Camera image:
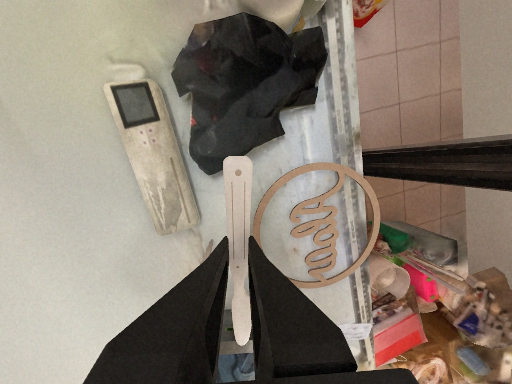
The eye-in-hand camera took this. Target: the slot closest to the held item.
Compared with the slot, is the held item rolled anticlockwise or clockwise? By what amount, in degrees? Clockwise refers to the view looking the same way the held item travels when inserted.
Anticlockwise, 6 degrees
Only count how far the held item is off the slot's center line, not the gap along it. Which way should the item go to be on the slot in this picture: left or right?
left
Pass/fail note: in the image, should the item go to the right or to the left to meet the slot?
To the left
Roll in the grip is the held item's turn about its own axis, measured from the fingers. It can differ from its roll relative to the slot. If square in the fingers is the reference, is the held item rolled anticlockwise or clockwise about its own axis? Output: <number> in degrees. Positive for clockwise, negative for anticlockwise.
-7
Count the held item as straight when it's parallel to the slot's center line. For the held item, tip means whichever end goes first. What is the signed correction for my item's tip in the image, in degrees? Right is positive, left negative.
-3°
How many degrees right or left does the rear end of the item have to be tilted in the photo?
3° right.
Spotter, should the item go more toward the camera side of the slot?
No
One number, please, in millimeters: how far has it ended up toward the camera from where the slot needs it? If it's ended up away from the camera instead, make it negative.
+17.3 mm
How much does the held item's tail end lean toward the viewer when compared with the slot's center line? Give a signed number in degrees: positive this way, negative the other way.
0
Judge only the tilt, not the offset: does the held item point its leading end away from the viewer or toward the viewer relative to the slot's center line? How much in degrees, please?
0 degrees
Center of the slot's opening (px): (234, 329)
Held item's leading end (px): (242, 344)
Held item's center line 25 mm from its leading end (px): (242, 331)
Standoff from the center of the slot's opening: 8.1 mm
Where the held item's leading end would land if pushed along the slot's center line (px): (242, 348)
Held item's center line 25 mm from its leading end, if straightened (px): (244, 330)
